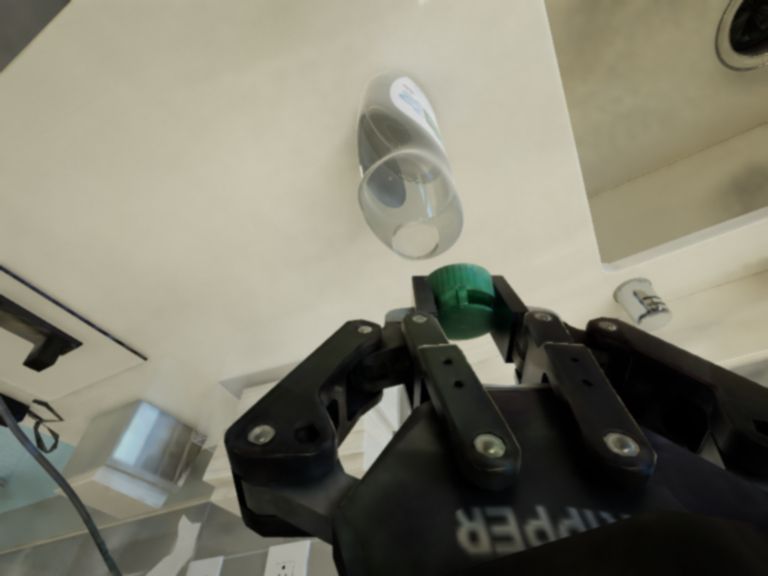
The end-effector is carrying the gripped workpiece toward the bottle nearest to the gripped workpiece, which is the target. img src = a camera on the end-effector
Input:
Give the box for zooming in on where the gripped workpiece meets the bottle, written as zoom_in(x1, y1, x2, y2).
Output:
zoom_in(340, 190, 540, 390)
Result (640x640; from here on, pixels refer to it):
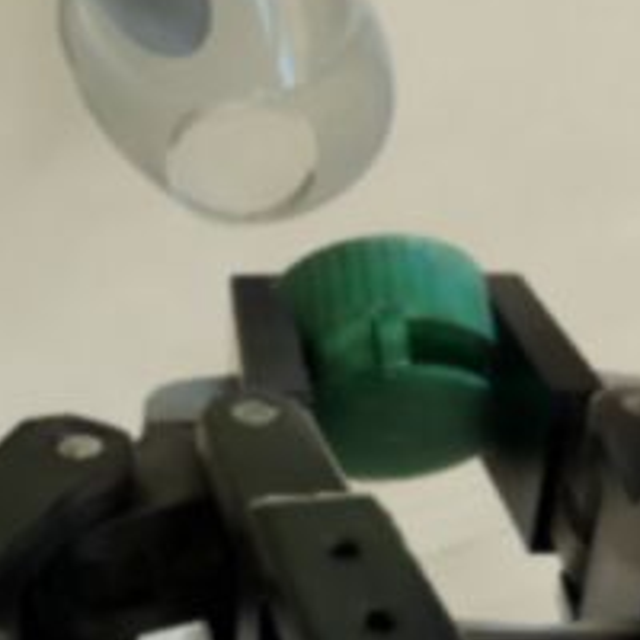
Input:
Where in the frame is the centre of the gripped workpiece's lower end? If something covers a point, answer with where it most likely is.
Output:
(373, 300)
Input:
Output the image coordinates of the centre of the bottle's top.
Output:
(240, 154)
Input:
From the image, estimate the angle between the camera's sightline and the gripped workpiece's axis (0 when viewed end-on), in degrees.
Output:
55.9 deg
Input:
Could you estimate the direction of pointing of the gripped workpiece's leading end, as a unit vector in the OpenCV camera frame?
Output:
[-0.01, -0.83, 0.56]
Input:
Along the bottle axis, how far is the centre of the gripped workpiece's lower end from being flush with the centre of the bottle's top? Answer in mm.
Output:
36.1 mm
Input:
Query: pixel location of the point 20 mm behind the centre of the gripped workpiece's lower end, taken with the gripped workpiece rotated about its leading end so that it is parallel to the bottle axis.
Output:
(397, 406)
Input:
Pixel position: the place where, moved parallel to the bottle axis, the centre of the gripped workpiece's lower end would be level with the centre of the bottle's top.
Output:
(340, 150)
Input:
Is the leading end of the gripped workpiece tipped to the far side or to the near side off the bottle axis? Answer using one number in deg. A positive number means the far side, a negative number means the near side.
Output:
-13.7
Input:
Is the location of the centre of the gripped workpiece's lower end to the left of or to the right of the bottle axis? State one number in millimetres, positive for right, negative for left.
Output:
15.5
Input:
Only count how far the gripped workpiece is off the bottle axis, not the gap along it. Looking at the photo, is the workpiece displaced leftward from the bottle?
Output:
No
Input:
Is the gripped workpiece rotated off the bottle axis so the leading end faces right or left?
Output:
Right
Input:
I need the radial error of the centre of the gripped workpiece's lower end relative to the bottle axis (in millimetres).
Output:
15.8 mm
